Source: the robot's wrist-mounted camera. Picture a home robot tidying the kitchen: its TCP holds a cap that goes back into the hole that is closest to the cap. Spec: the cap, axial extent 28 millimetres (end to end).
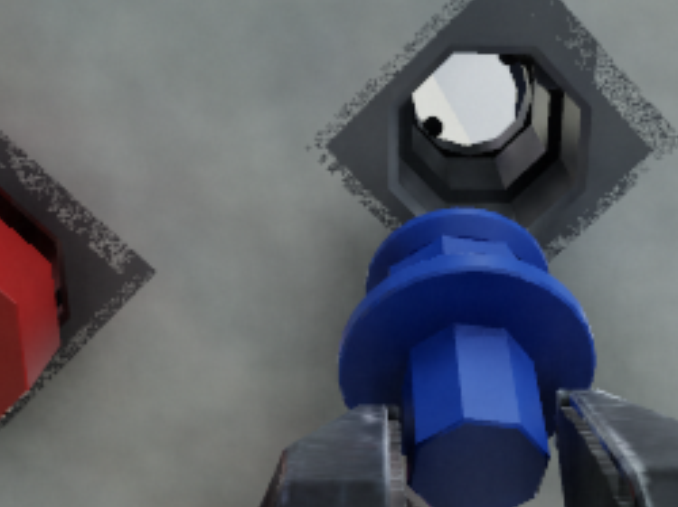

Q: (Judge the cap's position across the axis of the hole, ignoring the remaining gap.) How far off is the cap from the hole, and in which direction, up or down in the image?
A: 10.5 mm down

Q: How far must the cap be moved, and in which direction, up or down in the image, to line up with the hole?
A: 10.5 mm up

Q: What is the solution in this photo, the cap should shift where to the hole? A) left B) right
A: B

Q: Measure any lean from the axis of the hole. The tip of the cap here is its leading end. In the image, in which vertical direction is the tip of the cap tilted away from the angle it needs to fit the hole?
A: Up

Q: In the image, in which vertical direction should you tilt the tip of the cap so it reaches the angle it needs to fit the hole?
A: Down
